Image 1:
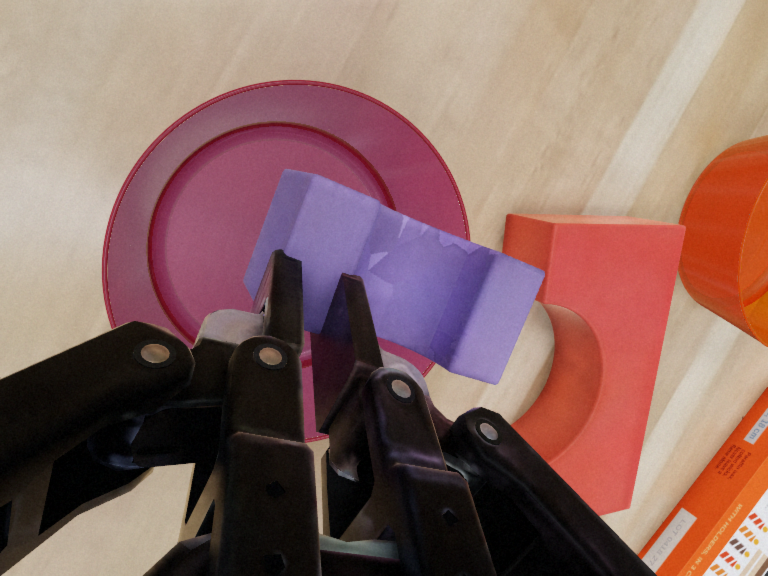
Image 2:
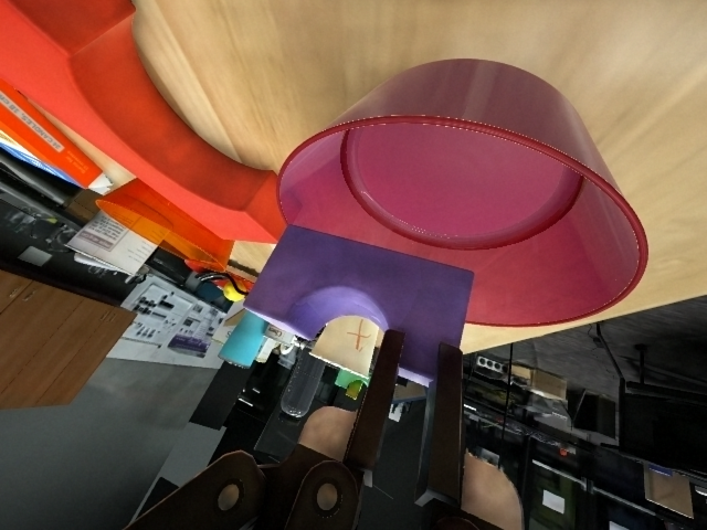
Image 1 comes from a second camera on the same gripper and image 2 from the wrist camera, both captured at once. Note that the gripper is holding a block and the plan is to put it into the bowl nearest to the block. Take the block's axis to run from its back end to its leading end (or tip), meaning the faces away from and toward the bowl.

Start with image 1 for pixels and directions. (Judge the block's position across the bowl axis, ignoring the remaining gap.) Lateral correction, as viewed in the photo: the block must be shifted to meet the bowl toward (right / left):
Left
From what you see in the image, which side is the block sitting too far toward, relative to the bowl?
The right
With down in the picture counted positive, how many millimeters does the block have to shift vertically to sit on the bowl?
2.7 mm
